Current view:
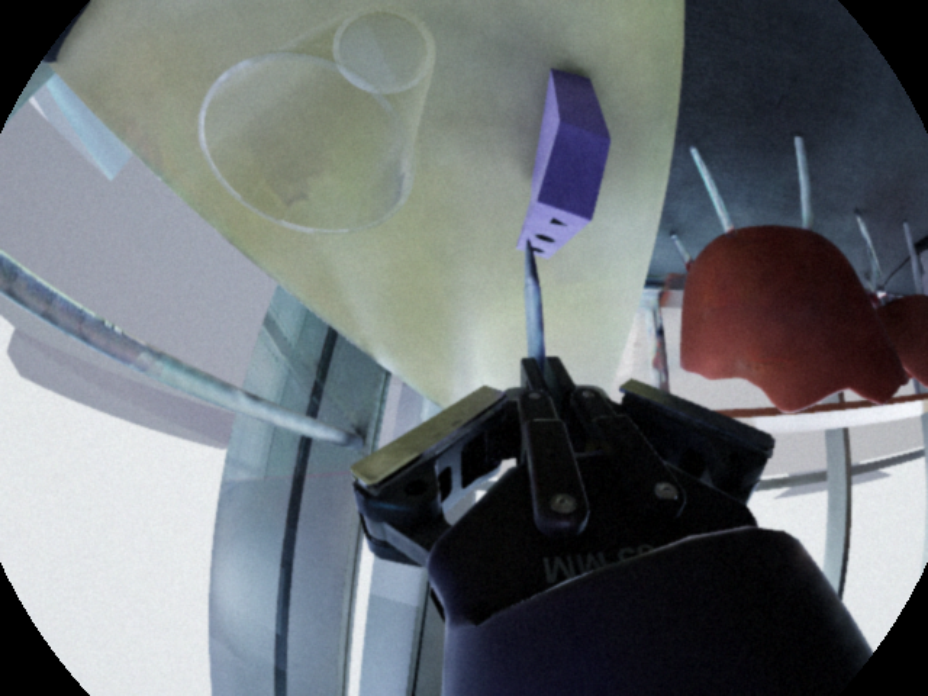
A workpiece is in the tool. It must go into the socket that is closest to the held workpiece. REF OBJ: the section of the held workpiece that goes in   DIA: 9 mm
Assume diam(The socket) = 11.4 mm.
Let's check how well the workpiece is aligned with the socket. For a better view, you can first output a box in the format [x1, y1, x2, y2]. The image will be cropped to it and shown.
[440, 170, 590, 320]
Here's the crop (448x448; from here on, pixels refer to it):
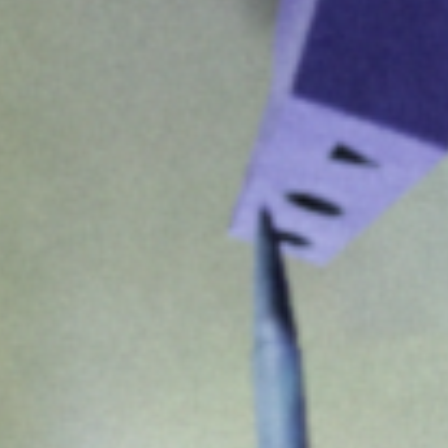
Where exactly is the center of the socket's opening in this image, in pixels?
[313, 204]
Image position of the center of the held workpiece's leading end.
[262, 202]
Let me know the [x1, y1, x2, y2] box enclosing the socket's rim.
[284, 192, 342, 215]
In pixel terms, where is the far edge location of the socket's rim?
[311, 211]
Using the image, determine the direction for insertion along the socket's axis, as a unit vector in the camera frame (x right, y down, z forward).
[0.30, -0.95, -0.11]
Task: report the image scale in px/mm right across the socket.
5.3
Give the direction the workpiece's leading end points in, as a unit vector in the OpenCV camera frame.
[-0.01, -0.98, 0.21]
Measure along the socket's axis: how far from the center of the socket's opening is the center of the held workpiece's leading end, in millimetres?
3 mm
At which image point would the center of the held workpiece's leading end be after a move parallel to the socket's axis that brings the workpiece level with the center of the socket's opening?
[267, 188]
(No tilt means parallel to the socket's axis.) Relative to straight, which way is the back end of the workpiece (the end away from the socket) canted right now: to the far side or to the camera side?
Camera side
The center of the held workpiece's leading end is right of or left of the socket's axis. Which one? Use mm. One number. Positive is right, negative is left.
-9
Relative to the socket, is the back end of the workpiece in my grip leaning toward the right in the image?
Yes
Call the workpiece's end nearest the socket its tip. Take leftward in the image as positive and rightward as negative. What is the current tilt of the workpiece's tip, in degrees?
19.2°
